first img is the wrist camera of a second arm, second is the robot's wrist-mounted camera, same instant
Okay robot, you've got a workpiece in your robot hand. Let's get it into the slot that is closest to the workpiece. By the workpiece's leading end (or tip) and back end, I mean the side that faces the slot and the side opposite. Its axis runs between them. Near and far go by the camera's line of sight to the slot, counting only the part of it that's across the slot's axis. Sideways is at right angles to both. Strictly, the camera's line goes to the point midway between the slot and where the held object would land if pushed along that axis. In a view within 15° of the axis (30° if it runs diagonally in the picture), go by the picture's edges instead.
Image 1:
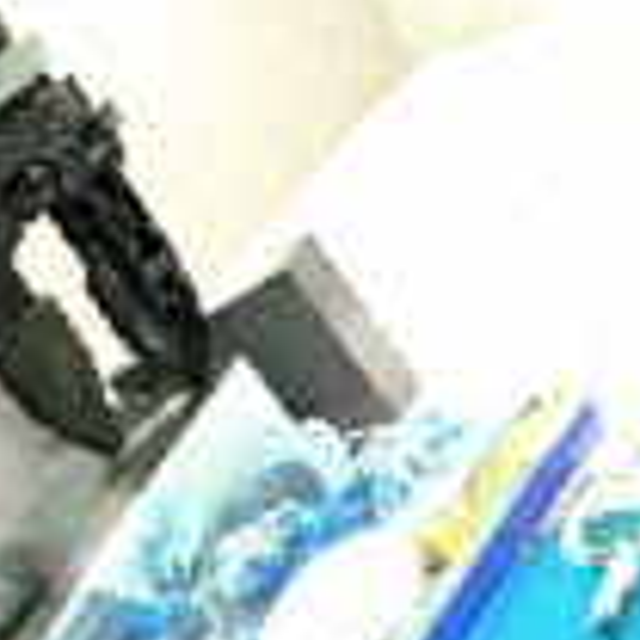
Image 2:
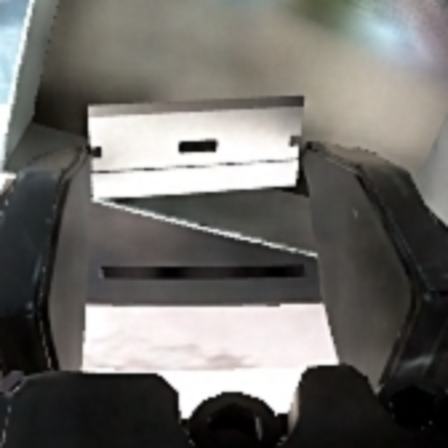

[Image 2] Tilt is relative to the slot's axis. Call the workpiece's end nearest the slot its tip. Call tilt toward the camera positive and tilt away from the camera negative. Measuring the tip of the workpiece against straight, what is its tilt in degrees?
-5°
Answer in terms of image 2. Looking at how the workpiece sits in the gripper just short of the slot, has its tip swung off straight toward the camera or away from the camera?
Its tip has swung 5° away from the camera.
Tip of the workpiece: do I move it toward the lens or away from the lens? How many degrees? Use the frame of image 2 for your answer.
Toward the lens, 5°
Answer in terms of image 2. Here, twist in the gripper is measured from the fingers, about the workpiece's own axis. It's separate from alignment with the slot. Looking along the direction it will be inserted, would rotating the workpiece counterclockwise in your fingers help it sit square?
No
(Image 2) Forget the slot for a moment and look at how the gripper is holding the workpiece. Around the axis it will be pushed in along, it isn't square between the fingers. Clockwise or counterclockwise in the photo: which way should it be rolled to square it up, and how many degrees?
clockwise, 6 degrees
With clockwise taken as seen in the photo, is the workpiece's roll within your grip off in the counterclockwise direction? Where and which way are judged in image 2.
Yes
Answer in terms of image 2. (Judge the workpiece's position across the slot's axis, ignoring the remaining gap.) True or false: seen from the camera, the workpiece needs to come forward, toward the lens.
True
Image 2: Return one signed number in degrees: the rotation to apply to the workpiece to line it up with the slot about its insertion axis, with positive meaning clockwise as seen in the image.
7
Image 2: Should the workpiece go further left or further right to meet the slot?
right
